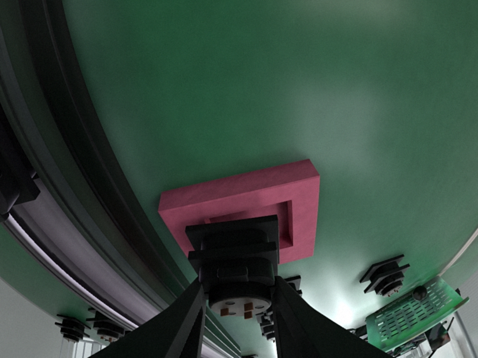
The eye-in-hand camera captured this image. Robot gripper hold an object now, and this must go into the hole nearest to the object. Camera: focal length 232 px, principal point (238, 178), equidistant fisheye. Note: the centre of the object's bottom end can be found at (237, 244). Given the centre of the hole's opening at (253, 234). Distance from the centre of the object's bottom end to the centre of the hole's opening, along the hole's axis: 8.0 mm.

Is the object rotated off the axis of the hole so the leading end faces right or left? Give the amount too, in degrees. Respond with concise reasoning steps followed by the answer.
Leading end at (237, 244)
30 mm back along its center line: (239, 296)
If it were straight, that would be at (244, 296)
The difference has a component of 5.0 px left
At about 2.19 px/mm, that's 5.0 / 2.19 = 2.3 mm
Its tail end leans asin(2.3 / 30) = 4° that way, so its leading end points right
=> Right, 4°
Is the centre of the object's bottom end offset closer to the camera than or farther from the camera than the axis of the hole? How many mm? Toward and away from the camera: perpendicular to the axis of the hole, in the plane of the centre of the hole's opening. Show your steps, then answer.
Leading end at (237, 244), hole at (253, 234)
Gap along the axis ≈ 8.0 mm
Pushed straight in, it lands at (235, 233)
Its miss has a component of 4.9 px closer to the camera
Scale that way ≈ 1.08 px/mm
Offset = 4.9 / 1.08 = 4.5 mm
=> Closer, 4.5 mm
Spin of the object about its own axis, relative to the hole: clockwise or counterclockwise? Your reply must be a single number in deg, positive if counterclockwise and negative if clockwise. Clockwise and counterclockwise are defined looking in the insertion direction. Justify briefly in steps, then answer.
Across its leading end, its midline runs from (197, 248) to (278, 239)
Matched to the hole, that would run from (197, 249) to (278, 238)
So it's rolled about 2° clockwise
=> -2
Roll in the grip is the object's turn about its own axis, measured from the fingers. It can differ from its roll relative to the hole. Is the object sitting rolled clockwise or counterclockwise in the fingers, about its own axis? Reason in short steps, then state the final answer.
Across its leading end, its midline runs from (197, 248) to (278, 239)
Square in the fingers, that would run from (195, 245) to (277, 243)
So it's rolled about 9° counterclockwise
=> Counterclockwise
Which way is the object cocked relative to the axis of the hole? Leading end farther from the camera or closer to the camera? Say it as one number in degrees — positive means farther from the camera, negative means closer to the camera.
0
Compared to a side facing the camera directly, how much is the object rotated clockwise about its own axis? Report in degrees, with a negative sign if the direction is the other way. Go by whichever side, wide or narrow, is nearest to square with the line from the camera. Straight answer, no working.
-7
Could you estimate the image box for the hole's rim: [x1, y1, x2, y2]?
[203, 199, 293, 261]
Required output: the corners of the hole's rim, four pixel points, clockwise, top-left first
(203, 219), (291, 199), (293, 246), (223, 261)
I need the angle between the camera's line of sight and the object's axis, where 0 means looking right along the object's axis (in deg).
55°
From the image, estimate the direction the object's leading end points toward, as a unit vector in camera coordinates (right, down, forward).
[-0.05, -0.63, 0.78]
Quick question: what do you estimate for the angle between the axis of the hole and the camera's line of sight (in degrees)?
53°
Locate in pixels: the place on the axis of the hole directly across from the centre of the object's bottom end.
(256, 246)
